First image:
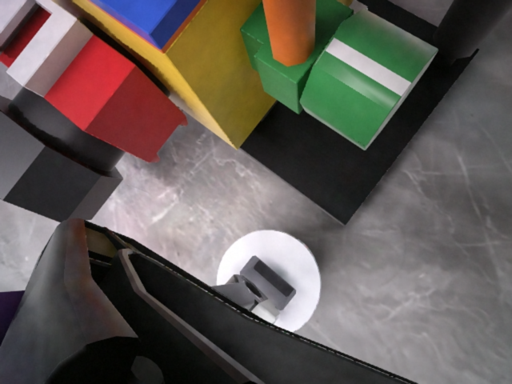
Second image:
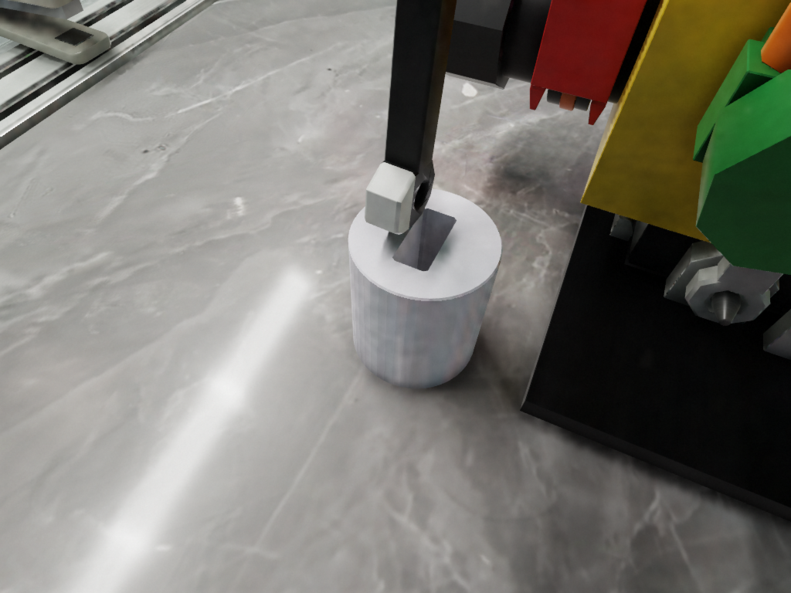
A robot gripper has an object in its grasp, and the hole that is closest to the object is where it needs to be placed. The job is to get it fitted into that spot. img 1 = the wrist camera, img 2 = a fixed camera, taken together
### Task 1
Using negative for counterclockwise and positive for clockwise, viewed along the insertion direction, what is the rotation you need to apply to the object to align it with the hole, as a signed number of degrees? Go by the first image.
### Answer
-3°

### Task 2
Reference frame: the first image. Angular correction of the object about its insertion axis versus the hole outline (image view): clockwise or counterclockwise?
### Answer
counterclockwise

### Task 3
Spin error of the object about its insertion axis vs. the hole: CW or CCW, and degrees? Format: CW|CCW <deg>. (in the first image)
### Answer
CW 3

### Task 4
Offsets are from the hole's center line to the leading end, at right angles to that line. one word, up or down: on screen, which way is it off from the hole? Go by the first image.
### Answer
down

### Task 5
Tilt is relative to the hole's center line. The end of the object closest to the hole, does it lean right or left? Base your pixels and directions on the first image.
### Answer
It leans right.

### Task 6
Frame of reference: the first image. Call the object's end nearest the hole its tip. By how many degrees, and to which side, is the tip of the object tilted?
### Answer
5° to the right

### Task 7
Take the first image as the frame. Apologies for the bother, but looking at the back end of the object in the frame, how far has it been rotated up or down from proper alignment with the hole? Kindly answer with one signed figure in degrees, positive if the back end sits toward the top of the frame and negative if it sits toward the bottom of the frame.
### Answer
+4°

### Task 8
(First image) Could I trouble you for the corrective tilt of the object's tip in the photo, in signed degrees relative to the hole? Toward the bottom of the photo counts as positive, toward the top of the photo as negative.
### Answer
-4°

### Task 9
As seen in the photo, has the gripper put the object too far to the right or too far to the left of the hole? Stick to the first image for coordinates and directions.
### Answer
It has put it too far to the left.

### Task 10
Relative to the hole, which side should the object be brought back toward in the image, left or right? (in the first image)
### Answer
Right
